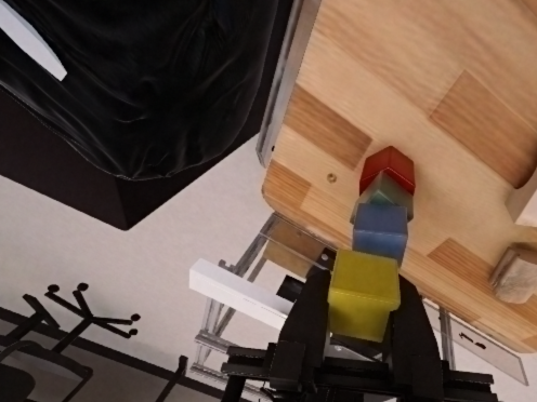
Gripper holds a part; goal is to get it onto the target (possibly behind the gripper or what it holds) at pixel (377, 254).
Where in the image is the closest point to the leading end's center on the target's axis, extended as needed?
(373, 276)
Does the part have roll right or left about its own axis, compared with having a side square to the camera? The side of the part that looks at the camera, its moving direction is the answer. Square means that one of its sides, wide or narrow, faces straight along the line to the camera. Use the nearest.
Right
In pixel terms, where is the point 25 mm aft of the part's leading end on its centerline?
(357, 311)
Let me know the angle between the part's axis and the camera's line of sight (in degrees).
41 deg
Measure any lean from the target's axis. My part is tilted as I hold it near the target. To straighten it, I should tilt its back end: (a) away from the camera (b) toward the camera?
a
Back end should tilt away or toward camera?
away
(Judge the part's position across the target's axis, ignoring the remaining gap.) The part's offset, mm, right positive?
-6.0 mm
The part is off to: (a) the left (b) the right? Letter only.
a
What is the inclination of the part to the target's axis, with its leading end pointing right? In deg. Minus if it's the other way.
-4
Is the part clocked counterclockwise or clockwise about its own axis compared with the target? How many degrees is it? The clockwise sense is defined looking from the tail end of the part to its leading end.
Clockwise, 8 deg
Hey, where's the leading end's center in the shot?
(361, 275)
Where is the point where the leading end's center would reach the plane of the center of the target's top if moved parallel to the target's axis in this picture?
(366, 252)
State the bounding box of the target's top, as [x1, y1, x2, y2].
[351, 229, 409, 275]
